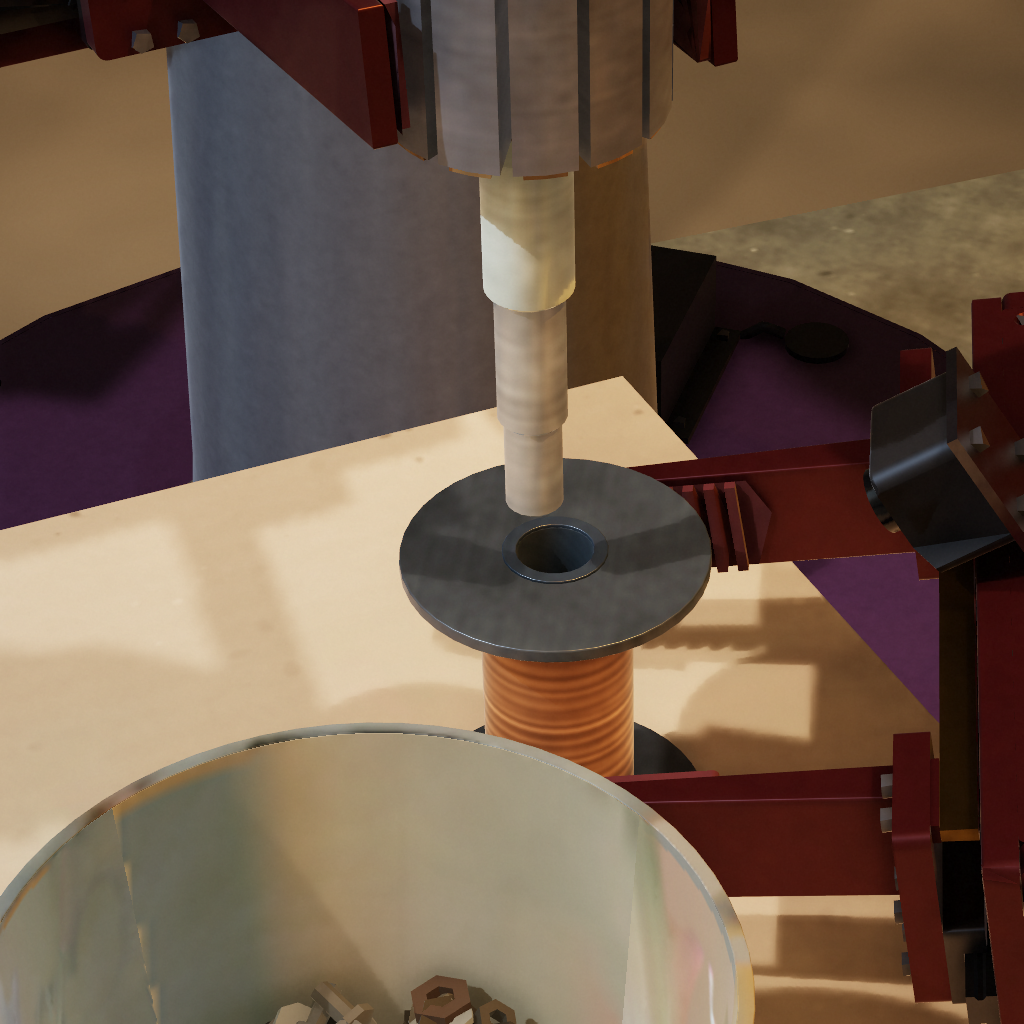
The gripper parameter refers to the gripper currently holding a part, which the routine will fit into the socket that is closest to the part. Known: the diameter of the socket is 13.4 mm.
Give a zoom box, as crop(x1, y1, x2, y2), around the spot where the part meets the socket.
crop(330, 400, 670, 740)
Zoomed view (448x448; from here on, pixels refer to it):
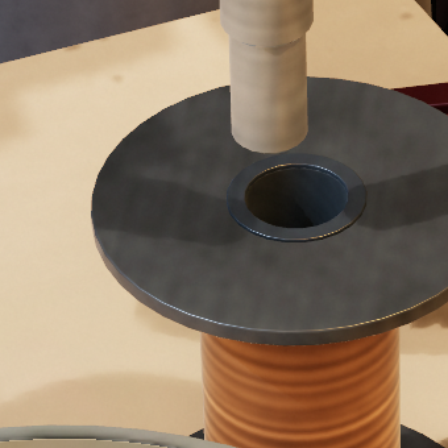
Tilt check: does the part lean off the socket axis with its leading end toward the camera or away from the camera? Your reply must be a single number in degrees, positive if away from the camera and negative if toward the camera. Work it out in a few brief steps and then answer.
If it were straight, the part would be seen about 53° from end-on
It's seen about 52° from end-on
Its upper end leans 53 - 52 = 1° toward the camera, so its leading end points away from the camera
So: 1
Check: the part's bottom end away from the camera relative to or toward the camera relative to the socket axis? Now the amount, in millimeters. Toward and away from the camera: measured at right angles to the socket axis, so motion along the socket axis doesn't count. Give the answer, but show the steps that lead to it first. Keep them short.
Leading end at (269, 135), socket at (296, 195)
Gap along the axis ≈ 16.1 mm
Pushed straight in, it lands at (272, 231)
Its miss has a component of 35.4 px toward the camera
Scale that way ≈ 4.67 px/mm
Offset = 35.4 / 4.67 = 7.6 mm
So: 7.6 mm toward
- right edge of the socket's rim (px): (348, 194)
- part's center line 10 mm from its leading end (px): (268, 74)
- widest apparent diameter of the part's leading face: 76 px
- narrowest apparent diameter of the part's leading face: 47 px
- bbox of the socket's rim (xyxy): [245, 164, 347, 227]
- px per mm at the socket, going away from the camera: 4.6
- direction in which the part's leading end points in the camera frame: [0.02, 0.78, 0.62]
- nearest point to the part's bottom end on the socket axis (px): (294, 99)
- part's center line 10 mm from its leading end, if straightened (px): (268, 73)
